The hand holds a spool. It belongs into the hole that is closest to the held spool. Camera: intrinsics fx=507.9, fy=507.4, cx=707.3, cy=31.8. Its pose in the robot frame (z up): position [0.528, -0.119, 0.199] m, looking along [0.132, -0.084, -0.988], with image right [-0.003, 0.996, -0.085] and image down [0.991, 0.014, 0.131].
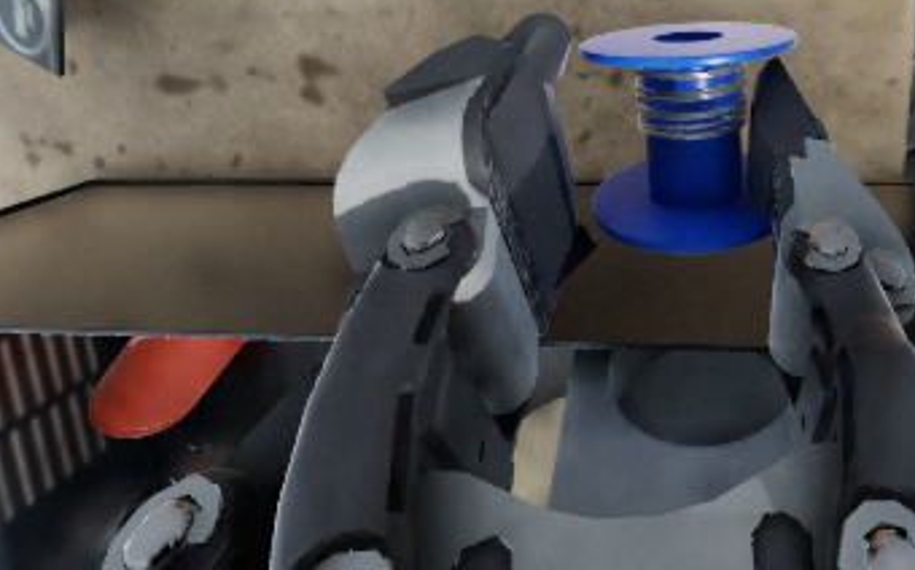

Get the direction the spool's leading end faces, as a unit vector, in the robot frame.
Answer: [1.00, 0.05, -0.02]
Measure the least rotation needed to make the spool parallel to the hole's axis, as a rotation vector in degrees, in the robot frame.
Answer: [0, -1, 0]
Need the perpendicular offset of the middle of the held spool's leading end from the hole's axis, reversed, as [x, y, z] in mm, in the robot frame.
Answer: [0.1, -1.2, -9.0]
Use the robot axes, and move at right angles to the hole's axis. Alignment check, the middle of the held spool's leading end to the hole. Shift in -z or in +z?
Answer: -z
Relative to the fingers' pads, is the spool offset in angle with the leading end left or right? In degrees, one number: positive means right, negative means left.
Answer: +1
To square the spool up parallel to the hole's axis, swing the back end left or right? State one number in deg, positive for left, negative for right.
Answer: 0
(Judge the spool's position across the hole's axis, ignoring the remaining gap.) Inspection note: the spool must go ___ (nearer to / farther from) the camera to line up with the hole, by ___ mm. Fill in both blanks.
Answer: Farther from, 9.1 mm
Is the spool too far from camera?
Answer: No
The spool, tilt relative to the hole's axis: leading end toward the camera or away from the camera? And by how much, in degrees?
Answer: away, 1°
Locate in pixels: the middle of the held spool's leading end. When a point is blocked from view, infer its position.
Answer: [696, 196]
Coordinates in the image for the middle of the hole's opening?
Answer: [704, 357]
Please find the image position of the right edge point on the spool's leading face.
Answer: [798, 189]
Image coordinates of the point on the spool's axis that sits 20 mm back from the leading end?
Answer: [692, 114]
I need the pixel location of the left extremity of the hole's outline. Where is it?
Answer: [608, 364]
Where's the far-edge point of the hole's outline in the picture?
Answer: [701, 296]
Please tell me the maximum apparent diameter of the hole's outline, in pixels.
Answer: 194 px
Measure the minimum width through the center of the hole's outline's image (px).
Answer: 149 px
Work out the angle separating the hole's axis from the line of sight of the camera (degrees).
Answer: 50°
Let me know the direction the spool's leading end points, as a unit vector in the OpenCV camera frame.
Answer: [0.05, 0.99, 0.15]
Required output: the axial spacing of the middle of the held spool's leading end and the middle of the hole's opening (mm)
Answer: 49.4 mm
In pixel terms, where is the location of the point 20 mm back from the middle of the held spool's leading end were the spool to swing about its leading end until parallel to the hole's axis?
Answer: [692, 113]
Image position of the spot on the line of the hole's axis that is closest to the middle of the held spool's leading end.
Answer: [695, 180]
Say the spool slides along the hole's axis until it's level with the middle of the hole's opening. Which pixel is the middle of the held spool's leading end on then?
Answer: [706, 385]
